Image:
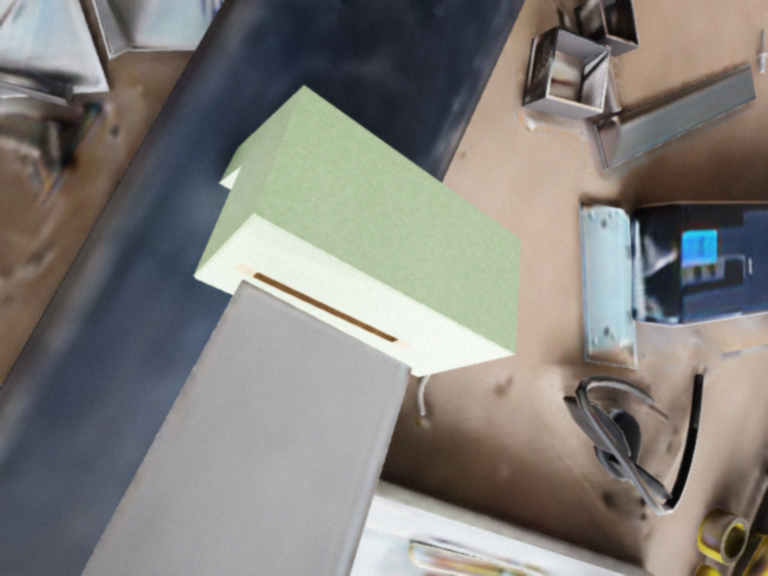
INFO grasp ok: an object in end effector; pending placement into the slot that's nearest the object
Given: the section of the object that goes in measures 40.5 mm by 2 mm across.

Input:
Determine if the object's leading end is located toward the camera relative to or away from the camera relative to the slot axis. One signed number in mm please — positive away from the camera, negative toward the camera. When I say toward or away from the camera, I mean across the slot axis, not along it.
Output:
-16.8
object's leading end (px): (331, 323)
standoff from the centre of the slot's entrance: 10.4 mm
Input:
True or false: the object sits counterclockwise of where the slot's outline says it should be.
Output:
True.
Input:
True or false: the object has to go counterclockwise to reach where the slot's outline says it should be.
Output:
False.
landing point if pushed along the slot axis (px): (342, 280)
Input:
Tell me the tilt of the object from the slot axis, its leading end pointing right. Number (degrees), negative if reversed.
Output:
6.7
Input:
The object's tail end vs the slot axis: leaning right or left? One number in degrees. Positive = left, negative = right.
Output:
6.7
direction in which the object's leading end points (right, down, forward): [0.29, -0.83, 0.48]
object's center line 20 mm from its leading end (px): (294, 414)
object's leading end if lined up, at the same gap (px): (320, 348)
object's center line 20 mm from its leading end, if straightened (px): (306, 417)
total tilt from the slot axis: 6.7°
